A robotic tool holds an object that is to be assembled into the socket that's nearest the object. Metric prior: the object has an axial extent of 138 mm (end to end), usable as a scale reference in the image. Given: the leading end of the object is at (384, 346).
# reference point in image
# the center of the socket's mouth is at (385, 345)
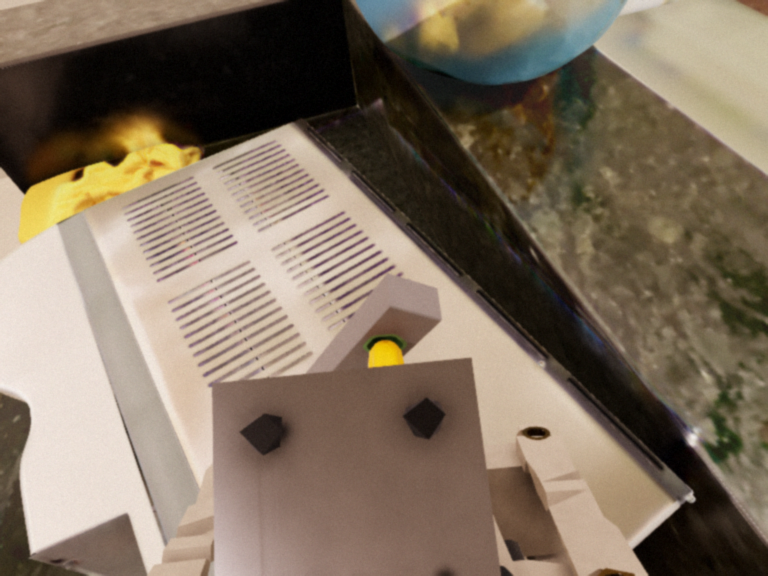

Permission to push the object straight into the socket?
No. Swing the object's tail end 4° farther from the camera, pivoting on its leading end. Move the object 3.8 mm farther from the camera. Then slide it straight in.
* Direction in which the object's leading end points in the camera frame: [-0.05, -0.74, 0.67]
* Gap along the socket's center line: 2.5 mm
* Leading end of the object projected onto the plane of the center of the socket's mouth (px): (384, 340)
